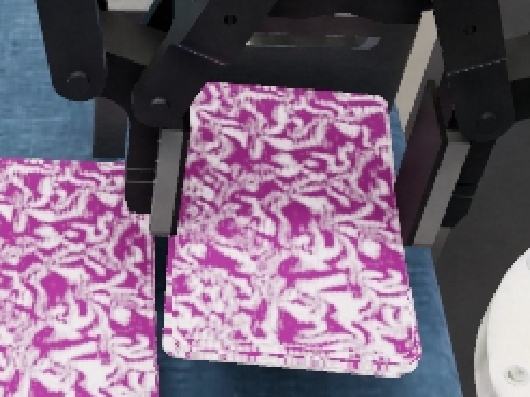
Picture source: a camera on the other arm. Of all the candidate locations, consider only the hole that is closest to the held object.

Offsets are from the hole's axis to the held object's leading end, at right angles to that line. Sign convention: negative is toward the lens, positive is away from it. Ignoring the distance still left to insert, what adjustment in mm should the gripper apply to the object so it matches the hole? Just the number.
-11.3
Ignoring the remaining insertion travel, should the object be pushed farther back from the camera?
No.
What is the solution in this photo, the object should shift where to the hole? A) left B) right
A
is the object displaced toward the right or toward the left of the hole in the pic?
toward the right
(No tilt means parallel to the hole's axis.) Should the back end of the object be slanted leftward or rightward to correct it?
It should be slanted rightward.
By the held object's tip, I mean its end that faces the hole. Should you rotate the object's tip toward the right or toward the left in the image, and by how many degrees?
Toward the left, 2°
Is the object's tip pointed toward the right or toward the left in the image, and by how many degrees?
Toward the right, 2°
